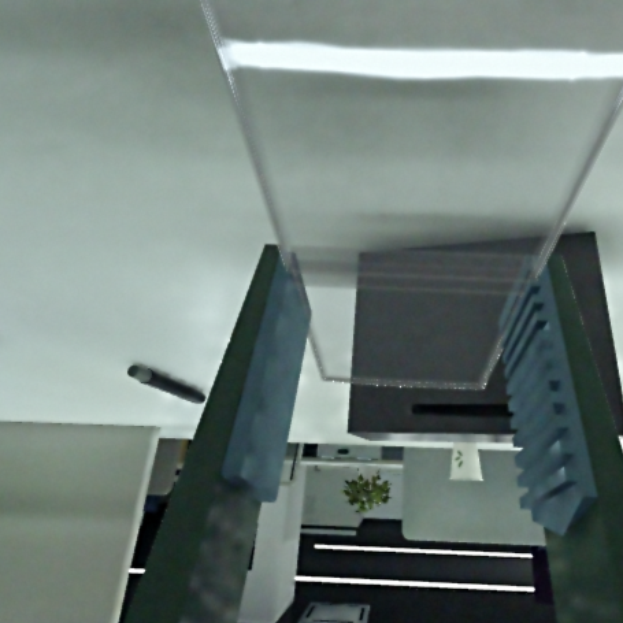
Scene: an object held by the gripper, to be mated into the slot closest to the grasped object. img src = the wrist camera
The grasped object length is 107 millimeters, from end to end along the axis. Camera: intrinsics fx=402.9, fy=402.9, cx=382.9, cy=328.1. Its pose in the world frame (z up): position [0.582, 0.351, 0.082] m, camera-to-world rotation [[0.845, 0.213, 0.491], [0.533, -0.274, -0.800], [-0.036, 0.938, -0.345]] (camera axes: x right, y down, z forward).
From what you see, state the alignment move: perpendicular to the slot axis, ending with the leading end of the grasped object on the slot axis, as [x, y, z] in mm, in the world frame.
[19.9, 20.0, 6.8]
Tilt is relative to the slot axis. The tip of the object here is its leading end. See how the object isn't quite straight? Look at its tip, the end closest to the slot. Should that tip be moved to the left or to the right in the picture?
Right
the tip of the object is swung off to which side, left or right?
left
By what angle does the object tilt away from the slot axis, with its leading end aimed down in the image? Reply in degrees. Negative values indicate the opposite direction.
11
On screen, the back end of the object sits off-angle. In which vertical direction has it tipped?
Up
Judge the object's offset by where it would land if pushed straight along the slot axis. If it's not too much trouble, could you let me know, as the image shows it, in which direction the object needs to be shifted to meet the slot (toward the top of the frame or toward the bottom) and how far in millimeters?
Toward the bottom of the frame, 8 mm
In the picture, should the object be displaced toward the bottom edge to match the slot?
Yes
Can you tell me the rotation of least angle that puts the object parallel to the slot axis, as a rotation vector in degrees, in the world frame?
[8, 8, 12]
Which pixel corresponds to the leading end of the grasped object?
(402, 384)
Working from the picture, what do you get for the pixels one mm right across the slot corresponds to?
3.3
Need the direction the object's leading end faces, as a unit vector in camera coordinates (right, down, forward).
[0.01, 0.52, 0.86]
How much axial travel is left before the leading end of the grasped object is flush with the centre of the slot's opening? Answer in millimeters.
Can't tell exactly when looking along the axis: roughly 0 to 12 mm. A side view would help.
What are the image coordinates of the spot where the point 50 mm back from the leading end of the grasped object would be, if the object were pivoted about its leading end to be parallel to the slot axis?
(357, 330)
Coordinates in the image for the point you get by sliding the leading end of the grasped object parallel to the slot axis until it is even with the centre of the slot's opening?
(406, 389)
